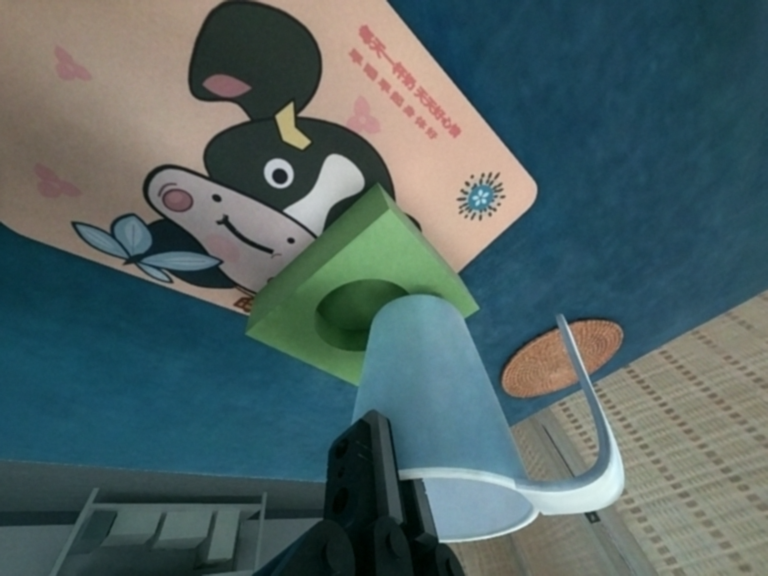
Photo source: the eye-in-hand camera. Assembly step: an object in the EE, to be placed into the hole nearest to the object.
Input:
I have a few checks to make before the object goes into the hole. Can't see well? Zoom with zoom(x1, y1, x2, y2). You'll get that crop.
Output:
zoom(210, 166, 620, 576)
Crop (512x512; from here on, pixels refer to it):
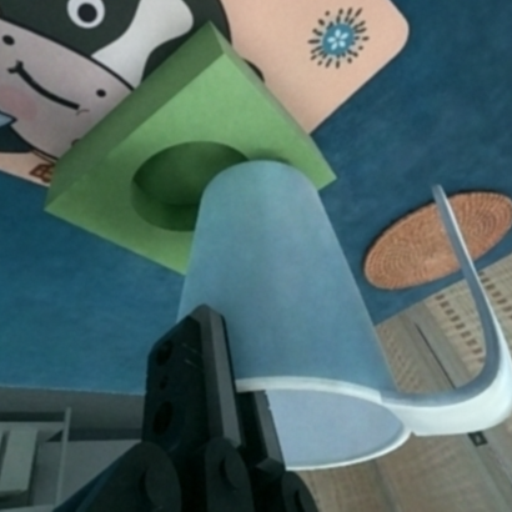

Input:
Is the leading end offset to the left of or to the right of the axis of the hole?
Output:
right

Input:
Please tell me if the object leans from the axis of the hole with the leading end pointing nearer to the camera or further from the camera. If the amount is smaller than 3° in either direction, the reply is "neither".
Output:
further

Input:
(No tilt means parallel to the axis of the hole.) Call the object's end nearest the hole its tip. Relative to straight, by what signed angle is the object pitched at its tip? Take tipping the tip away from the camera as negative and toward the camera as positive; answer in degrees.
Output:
-6°

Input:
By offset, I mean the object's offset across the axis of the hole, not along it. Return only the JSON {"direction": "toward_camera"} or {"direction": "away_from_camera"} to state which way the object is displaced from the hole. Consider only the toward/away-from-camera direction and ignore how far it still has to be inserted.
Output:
{"direction": "away_from_camera"}

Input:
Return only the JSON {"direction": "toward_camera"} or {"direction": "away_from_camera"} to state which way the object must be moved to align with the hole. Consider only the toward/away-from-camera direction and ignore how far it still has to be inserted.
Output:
{"direction": "toward_camera"}

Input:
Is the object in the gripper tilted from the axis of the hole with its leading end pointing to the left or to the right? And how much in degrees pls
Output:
right, 11°

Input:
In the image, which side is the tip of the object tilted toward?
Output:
Right
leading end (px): [258, 202]
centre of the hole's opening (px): [194, 191]
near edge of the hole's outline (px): [177, 144]
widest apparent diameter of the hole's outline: 128 px
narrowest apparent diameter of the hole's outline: 89 px
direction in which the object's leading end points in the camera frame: [0.03, -0.59, 0.81]
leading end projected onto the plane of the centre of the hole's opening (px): [255, 193]
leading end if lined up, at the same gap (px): [196, 201]
